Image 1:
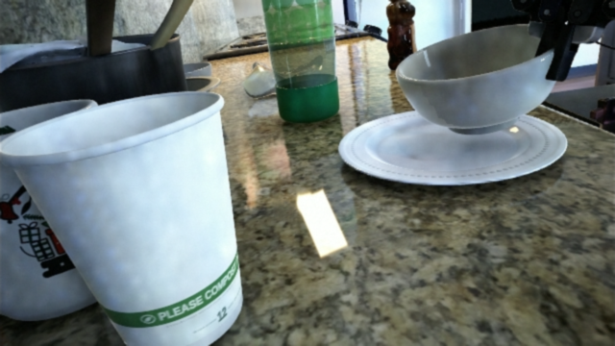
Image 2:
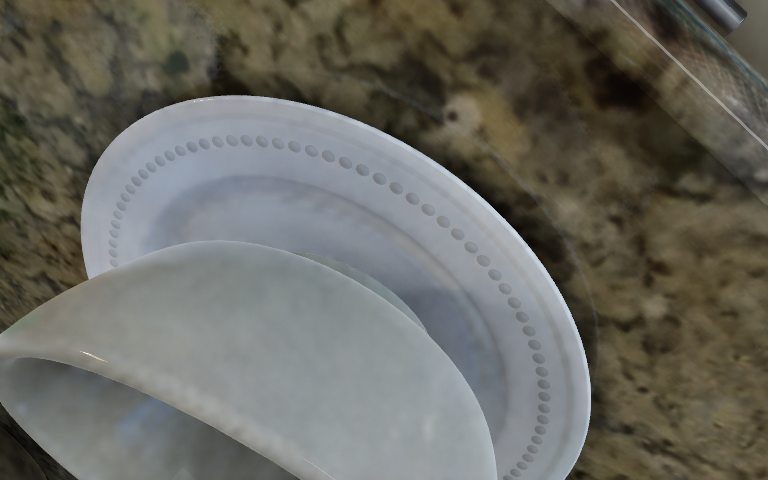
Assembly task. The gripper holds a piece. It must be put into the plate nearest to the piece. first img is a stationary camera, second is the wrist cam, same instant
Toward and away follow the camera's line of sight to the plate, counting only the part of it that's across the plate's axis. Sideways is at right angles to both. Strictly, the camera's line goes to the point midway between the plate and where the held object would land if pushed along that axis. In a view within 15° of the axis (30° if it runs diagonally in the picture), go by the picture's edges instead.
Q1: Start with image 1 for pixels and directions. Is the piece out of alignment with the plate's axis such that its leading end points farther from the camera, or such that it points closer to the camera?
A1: Farther
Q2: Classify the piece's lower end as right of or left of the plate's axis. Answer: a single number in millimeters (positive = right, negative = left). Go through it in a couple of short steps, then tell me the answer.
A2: Leading end at (482, 119), plate at (447, 138)
Gap along the axis ≈ 11.0 mm
Pushed straight in, it lands at (481, 131)
Its miss has a component of 33.9 px right
Scale that way ≈ 1.19 px/mm
Offset = 33.9 / 1.19 = 28.5 mm
Answer: +28.5
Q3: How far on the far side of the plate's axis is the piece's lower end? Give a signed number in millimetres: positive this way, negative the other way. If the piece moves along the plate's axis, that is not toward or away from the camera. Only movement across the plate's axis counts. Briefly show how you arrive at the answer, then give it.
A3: Image 1: leading end at (482, 119), plate at (447, 138)
Image 2: leading end at (340, 326), plate at (317, 355)
Let g be the gap along the axis, d the offset away from image 1's camera, and s the offset to the right in image 1
s ≈ 28.5 mm
In image 1 it looks 15.6 mm out along the axis: 0.94 g + 0.34 d - 0.01 s = 15.6
In image 2 it looks 0.9 mm across the axis (right is positive): -0.85 d + 0.52 s = 0.9
Solving: g = 11.0 mm, d = 16.4 mm
Answer: +16.4
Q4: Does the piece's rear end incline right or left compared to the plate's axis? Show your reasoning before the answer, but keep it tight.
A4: Leading end at (482, 119)
50 mm back along its center line: (475, 65)
If it were straight, that would be at (483, 62)
The difference has a component of 8.2 px left
At about 1.29 px/mm, that's 8.2 / 1.29 = 6.4 mm
Its rear end leans asin(6.4 / 50) = 7° that way, so its leading end points right
Answer: Left
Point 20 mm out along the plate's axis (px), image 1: (447, 116)
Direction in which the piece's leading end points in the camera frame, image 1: [0.30, 0.85, 0.44]
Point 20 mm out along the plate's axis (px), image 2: (289, 398)
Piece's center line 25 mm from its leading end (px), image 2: (299, 394)
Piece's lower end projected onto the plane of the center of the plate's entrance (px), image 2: (355, 303)
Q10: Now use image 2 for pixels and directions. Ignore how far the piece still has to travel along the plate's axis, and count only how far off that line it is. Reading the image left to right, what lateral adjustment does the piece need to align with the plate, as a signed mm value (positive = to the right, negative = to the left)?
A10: -0.9 mm
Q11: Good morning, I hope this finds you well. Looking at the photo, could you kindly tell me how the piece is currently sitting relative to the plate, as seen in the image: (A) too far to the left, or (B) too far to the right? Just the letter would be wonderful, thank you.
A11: B
